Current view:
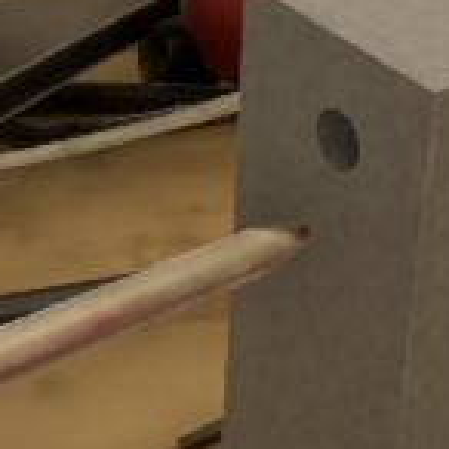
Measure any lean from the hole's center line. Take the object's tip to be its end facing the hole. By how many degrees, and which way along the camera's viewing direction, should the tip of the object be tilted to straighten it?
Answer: 6° toward the camera
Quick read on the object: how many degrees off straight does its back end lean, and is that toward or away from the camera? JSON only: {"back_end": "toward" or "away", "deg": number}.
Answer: {"back_end": "toward", "deg": 6}
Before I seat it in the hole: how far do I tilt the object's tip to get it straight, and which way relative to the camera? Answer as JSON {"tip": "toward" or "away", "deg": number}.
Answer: {"tip": "toward", "deg": 6}
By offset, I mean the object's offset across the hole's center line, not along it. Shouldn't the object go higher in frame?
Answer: Yes
